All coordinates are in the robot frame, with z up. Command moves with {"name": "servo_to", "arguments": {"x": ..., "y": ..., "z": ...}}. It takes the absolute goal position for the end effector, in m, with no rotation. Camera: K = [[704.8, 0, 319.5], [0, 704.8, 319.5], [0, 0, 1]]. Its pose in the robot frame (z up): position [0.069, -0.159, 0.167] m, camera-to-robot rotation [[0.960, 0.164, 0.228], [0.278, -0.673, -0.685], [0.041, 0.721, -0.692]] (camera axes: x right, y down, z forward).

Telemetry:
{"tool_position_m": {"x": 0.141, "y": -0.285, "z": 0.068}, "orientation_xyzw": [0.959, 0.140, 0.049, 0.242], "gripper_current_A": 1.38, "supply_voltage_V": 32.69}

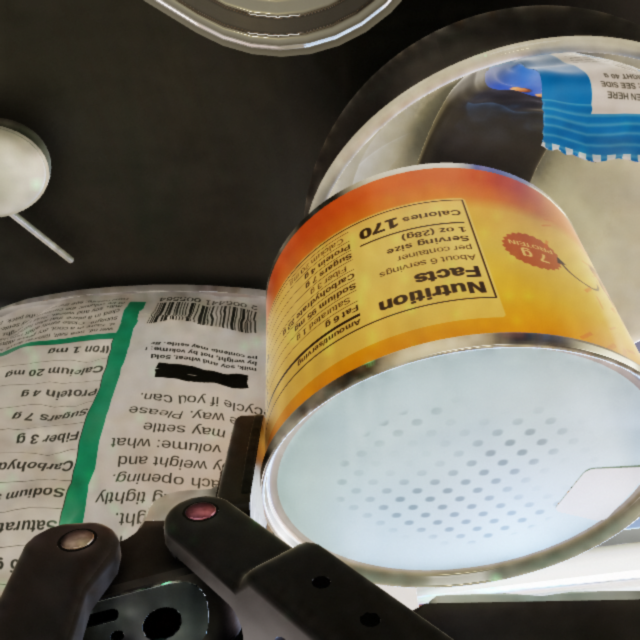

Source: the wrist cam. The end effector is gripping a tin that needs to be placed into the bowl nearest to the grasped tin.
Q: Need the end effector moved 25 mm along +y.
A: {"name": "servo_to", "arguments": {"x": 0.141, "y": -0.260, "z": 0.068}}
